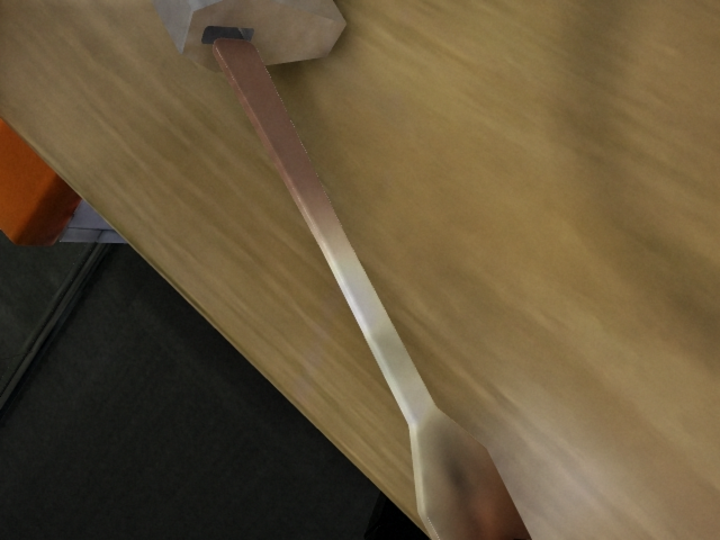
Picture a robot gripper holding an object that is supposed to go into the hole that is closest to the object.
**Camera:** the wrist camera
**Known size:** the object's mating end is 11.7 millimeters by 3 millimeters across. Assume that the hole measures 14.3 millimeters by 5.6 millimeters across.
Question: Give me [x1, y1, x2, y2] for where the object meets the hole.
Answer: [130, 0, 320, 190]
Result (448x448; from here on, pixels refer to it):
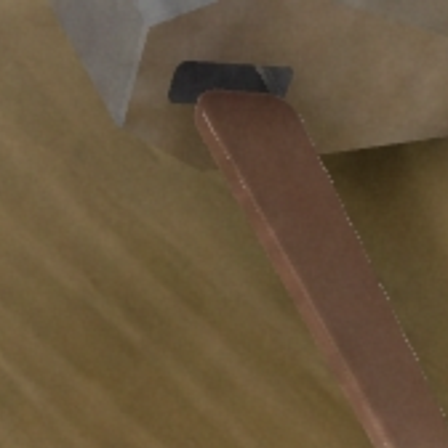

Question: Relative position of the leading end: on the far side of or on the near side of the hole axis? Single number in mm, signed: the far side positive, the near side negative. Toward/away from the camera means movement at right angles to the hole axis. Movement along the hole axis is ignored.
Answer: -2

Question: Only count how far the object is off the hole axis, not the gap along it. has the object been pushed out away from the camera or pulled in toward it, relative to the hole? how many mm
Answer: pulled in toward the camera, 2 mm
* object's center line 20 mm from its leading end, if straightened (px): [325, 251]

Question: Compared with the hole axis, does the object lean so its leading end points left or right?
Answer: right

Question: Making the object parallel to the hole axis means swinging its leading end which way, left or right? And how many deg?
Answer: 2° left
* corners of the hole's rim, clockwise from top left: [178, 60], [296, 67], [280, 106], [164, 103]
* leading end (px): [237, 98]

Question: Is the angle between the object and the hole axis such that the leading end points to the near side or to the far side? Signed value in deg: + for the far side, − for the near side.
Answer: 2

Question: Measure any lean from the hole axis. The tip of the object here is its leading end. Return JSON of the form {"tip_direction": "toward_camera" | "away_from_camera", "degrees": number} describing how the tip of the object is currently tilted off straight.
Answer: {"tip_direction": "away_from_camera", "degrees": 2}
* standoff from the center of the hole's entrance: 3 mm
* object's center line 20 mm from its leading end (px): [317, 252]
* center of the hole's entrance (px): [232, 84]
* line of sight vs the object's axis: 51°
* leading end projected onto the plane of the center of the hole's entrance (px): [225, 77]

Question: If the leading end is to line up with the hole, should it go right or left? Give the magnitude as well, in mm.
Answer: 0 mm
